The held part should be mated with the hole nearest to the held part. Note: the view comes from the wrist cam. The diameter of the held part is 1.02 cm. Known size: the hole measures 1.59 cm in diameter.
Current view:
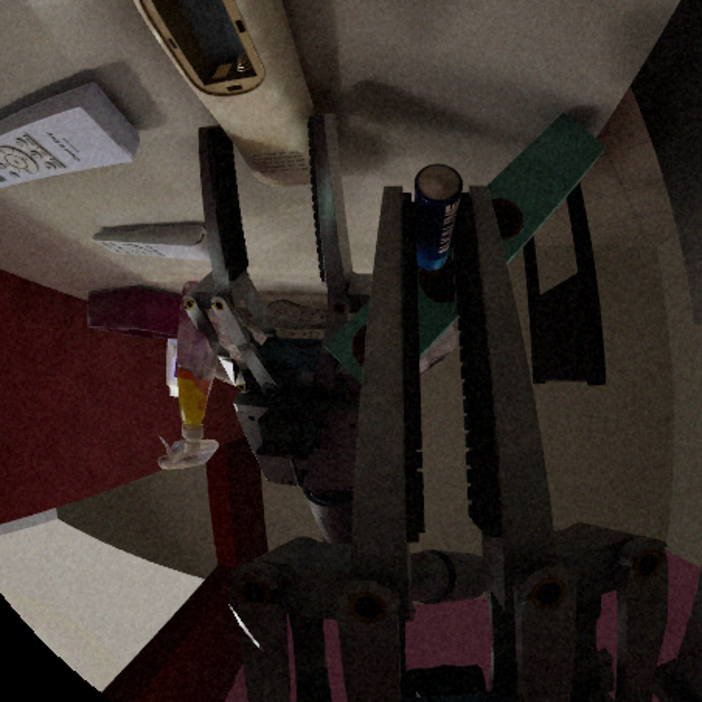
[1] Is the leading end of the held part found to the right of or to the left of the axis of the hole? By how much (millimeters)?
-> left, 5.7 mm
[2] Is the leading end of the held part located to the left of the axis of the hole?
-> yes
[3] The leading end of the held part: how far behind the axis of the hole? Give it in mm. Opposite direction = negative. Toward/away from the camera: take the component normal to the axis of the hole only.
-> 2.4
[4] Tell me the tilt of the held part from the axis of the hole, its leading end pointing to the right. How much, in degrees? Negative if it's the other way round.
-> 0.6
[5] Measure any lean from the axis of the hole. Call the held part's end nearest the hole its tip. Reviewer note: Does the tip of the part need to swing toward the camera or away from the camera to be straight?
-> The tip needs to swing 2.6° away from the camera.
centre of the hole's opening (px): (443, 278)
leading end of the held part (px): (430, 255)
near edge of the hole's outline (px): (439, 300)
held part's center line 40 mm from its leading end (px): (438, 189)
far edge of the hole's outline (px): (447, 257)
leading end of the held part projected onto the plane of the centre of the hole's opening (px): (429, 269)
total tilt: 2.7°
